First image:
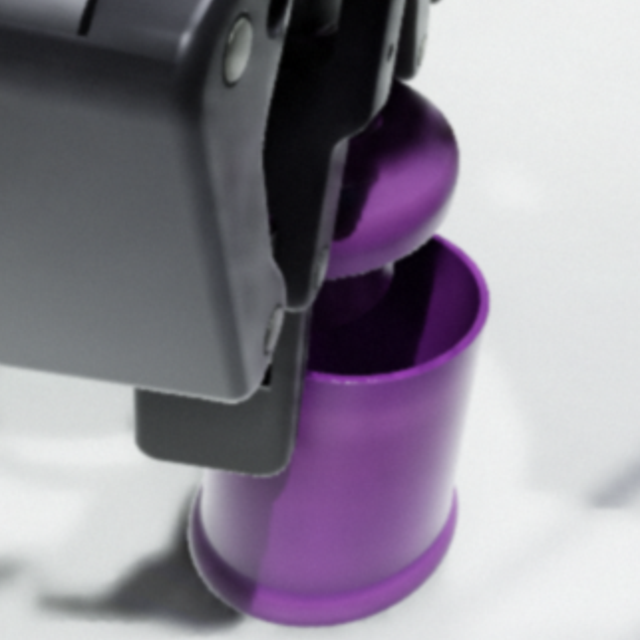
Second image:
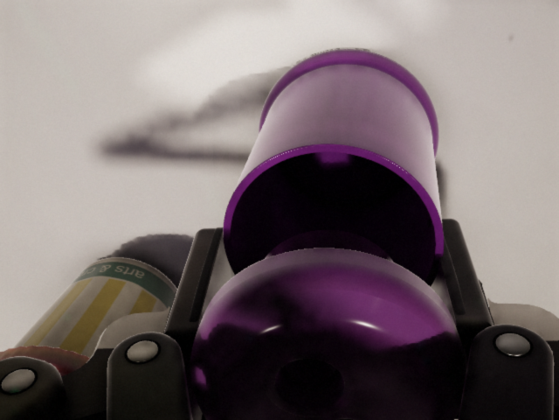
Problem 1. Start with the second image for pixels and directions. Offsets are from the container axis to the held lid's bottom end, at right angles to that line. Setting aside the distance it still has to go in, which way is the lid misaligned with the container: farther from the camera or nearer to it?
Farther
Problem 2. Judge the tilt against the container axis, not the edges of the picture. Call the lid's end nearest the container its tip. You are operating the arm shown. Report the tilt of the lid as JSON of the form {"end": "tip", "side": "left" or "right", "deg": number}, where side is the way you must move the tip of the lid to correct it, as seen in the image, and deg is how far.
{"end": "tip", "side": "right", "deg": 4}
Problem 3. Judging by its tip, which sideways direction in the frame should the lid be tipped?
Right
